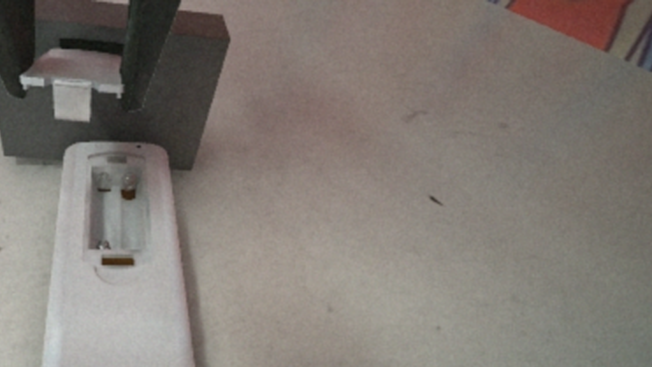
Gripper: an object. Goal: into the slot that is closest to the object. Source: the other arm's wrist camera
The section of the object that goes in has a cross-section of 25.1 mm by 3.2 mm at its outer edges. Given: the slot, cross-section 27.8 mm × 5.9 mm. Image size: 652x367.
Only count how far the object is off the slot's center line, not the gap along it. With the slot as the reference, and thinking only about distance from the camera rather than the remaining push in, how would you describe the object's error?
Closer to the camera than the target
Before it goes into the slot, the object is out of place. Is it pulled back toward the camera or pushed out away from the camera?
Pulled back
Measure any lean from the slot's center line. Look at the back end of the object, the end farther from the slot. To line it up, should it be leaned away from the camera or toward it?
Away
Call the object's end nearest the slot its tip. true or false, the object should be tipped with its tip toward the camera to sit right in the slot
true
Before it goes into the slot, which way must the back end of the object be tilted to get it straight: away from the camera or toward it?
The back end must be tilted 16.0° away from the camera.
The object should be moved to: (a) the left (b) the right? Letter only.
b
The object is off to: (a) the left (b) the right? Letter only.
a
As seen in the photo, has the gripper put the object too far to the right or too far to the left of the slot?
It has put it too far to the left.
